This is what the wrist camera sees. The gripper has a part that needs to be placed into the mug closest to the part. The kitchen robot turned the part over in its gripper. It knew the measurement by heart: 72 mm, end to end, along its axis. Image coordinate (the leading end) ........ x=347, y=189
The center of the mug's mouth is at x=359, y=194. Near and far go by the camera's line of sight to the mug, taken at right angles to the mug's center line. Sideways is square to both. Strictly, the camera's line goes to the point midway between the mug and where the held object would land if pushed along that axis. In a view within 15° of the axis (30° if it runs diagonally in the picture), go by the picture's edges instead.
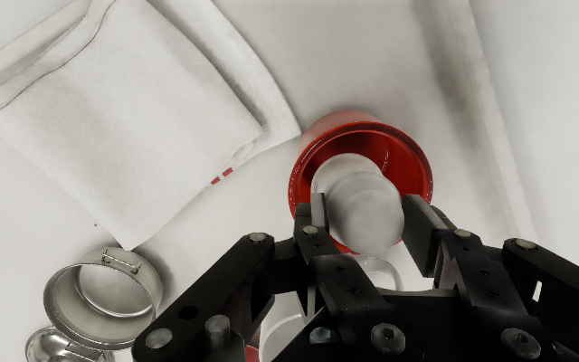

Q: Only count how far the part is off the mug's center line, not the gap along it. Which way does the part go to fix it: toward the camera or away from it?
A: Away from the camera, 7.8 mm.
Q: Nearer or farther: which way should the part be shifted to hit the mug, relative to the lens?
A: Farther
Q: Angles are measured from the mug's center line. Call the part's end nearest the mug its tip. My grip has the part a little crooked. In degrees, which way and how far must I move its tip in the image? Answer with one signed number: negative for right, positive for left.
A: -4°
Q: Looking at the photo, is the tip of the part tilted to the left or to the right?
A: To the left.
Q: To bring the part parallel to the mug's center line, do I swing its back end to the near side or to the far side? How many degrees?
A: Far side, 11°
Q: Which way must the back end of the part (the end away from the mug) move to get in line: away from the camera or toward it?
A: Away from the camera
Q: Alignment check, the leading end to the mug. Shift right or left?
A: Right
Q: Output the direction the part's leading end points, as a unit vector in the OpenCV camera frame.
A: [0.02, -0.18, 0.98]
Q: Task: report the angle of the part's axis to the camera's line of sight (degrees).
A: 14°
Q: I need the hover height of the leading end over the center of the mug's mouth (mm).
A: 4.5 mm
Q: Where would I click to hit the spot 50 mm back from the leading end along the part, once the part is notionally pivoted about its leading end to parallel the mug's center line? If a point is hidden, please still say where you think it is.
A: x=362, y=230
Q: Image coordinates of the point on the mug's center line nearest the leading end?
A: x=360, y=197
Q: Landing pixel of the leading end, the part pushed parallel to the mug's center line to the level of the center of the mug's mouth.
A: x=346, y=187
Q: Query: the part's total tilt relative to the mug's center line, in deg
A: 11°
